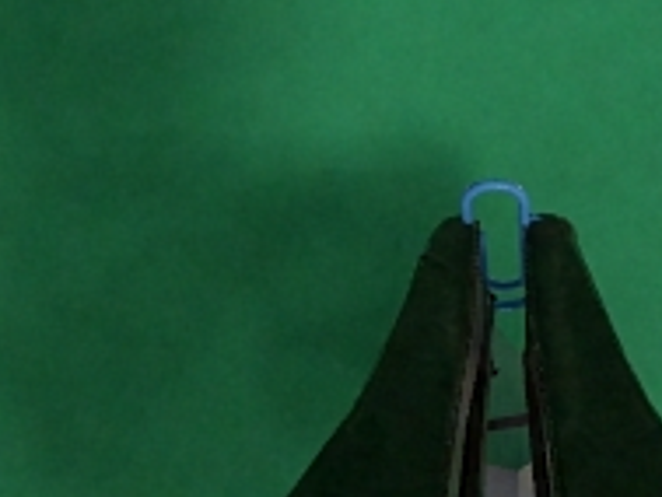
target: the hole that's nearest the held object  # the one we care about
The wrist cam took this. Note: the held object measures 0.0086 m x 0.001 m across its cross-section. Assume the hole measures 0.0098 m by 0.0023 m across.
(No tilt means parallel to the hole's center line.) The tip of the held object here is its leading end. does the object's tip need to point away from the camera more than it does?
no

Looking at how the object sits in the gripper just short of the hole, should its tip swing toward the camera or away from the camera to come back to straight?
Its tip should swing 19° toward the camera.

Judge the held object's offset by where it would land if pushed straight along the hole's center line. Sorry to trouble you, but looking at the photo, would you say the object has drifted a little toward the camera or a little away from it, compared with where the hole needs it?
away

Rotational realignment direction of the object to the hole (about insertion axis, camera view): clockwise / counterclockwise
counterclockwise
